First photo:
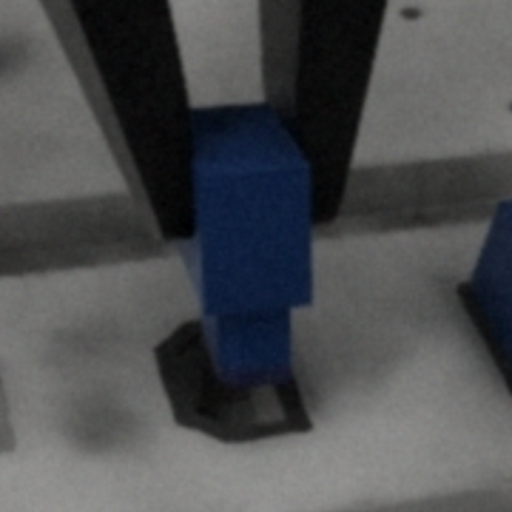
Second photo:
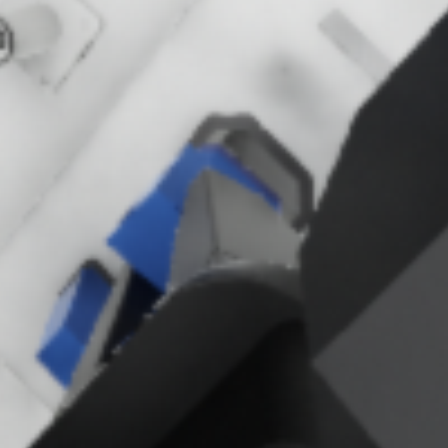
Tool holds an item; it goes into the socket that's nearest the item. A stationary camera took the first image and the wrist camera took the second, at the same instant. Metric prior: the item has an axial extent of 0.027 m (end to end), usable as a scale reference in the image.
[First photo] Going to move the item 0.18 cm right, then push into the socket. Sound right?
Not yet. That move goes the wrong way. Tilt the item's rear end 2.2° right and 11.6° closer to the camera, pivoting on its leading end. Shift the item 0.18 cm left. Then slide it straight in.
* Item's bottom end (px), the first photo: x=243, y=354
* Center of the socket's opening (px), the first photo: x=228, y=377
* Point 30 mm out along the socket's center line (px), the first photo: x=230, y=159
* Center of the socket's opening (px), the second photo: x=252, y=177
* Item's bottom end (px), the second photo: x=234, y=188
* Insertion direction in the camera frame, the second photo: [0.37, -0.22, 0.90]
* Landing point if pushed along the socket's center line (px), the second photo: x=243, y=182
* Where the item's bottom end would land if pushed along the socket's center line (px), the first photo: x=243, y=377

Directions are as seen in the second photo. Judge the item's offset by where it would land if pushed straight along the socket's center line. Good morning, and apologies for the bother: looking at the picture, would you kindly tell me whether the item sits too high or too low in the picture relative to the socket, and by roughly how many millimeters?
Too low, by 1.0 mm

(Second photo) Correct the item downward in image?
No

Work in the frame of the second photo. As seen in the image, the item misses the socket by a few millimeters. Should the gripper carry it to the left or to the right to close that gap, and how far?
To the right, 1.5 mm

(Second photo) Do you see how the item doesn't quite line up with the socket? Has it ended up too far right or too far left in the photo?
It's ended up too far left.

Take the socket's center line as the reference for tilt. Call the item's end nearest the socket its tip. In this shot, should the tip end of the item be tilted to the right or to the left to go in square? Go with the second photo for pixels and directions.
It should be tilted to the right.

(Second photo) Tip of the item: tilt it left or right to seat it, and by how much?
Right by 8.7°

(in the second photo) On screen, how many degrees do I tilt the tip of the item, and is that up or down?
7.9°, down

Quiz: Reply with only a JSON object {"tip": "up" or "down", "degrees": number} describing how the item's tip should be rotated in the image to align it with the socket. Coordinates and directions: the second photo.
{"tip": "down", "degrees": 7.9}
